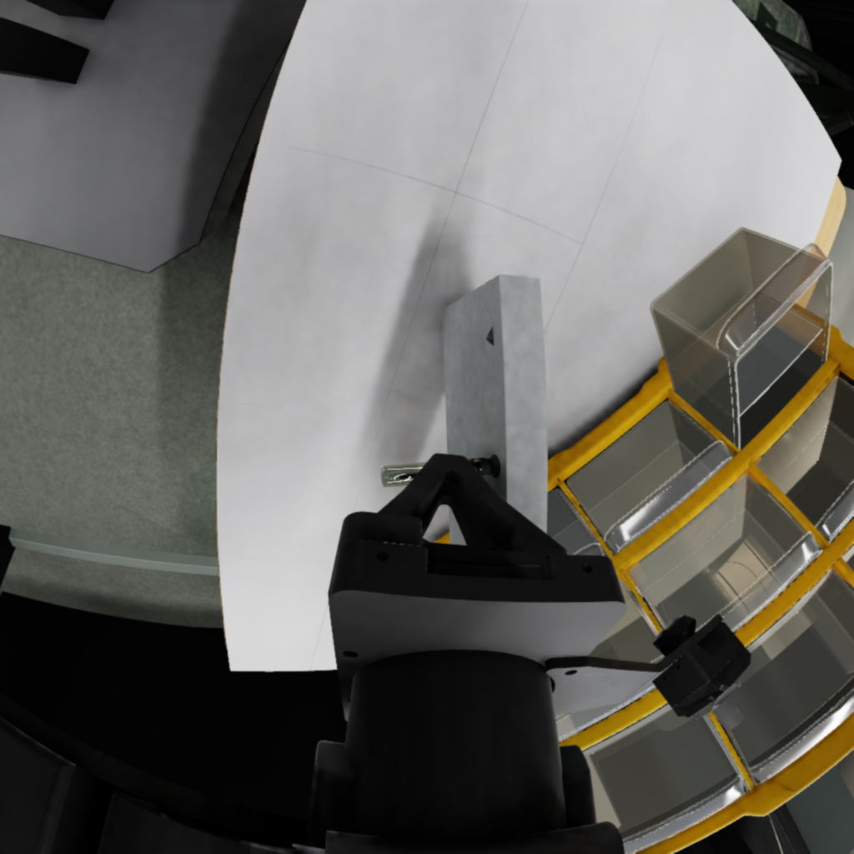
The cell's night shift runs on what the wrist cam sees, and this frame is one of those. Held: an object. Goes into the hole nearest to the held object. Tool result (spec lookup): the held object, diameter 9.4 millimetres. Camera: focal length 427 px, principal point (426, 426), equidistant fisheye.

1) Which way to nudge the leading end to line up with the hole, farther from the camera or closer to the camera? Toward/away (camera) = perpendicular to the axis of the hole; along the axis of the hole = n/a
Closer
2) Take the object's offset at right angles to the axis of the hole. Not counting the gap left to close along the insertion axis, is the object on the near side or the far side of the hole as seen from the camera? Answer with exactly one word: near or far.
far
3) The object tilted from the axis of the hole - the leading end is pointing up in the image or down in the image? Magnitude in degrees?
0 degrees
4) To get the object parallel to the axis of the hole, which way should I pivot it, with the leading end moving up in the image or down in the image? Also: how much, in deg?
0 degrees
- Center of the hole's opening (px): (494, 466)
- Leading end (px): (491, 466)
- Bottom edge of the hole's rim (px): (496, 478)
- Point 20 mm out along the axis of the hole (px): (453, 470)
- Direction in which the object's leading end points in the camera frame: [0.96, -0.06, 0.27]
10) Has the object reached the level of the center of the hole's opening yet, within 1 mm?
Yes
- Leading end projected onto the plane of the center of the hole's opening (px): (492, 466)
